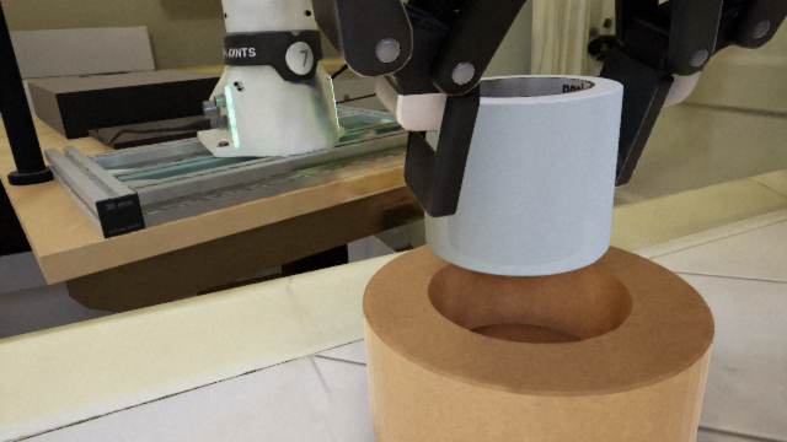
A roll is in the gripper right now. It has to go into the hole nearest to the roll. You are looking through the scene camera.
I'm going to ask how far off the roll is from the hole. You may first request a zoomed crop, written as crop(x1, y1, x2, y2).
crop(420, 20, 780, 380)
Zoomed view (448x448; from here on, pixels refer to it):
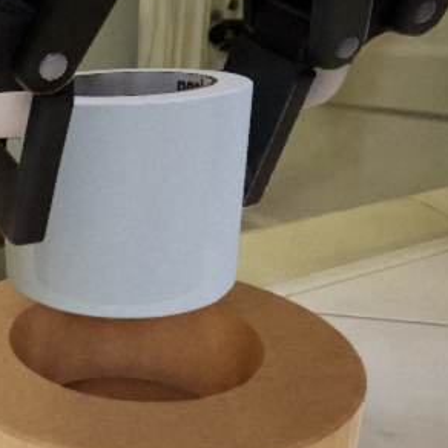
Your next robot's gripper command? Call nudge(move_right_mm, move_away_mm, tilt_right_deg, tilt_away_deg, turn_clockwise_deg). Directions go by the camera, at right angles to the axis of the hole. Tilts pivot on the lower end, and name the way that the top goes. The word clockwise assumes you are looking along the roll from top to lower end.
nudge(4.0, -17.3, 1, 2, 0)
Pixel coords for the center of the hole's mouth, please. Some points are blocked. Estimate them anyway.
(131, 335)
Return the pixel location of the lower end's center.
(117, 269)
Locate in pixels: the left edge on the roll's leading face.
(7, 266)
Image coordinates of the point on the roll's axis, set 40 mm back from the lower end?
(120, 115)
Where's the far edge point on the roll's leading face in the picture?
(119, 232)
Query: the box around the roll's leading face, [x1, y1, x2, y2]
[7, 232, 235, 319]
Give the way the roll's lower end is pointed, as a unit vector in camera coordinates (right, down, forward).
[0.06, 0.93, 0.36]
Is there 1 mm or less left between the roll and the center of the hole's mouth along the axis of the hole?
No
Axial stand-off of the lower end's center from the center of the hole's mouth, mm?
9.9 mm
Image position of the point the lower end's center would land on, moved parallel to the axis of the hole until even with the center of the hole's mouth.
(116, 304)
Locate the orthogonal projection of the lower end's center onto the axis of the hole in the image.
(132, 297)
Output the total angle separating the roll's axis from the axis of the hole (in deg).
2°
